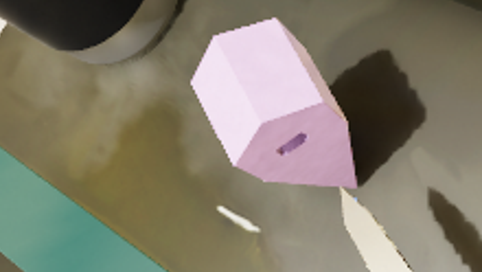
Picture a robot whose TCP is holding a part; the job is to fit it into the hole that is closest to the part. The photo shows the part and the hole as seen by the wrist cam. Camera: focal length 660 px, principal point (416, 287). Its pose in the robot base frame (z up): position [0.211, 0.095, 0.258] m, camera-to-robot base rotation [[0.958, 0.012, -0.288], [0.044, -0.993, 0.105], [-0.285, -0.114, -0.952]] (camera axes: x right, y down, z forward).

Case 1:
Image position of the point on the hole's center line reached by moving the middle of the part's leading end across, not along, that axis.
(322, 198)

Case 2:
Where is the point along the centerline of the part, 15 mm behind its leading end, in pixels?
(360, 222)

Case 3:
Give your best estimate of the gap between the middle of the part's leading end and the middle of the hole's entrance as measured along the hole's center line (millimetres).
23 mm

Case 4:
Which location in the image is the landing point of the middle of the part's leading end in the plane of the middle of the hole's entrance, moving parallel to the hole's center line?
(311, 133)

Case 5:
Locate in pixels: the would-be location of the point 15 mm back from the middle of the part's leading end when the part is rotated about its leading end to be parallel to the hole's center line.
(362, 223)

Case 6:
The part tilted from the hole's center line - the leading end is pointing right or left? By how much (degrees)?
Right, 1.7°

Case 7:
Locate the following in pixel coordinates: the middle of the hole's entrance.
(292, 144)

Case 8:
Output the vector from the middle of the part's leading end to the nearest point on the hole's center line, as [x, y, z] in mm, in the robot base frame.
[-6.4, -4.1, 1.2]

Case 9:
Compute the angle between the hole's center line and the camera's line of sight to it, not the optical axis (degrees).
60.3°

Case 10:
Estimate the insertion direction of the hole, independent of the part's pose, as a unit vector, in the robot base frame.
[-0.54, 0.84, 0.00]

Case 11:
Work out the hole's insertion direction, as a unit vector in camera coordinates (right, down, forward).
[-0.48, -0.84, 0.24]

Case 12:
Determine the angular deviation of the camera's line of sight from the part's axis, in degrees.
59.1°

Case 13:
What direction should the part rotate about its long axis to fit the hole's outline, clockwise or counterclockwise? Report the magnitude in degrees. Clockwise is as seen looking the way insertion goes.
Unclear from this view: somewhere between 10.0° clockwise and 31.0° counterclockwise. I'd look again from closer, or from another side.

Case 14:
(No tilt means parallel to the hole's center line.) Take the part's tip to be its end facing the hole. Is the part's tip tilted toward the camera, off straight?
No.

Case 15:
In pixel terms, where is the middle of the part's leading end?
(341, 186)

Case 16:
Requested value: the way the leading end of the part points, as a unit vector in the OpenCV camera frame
[-0.44, -0.83, 0.35]

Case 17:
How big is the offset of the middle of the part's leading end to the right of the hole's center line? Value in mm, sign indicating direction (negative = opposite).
8

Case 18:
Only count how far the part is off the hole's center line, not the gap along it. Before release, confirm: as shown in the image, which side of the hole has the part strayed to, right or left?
Right
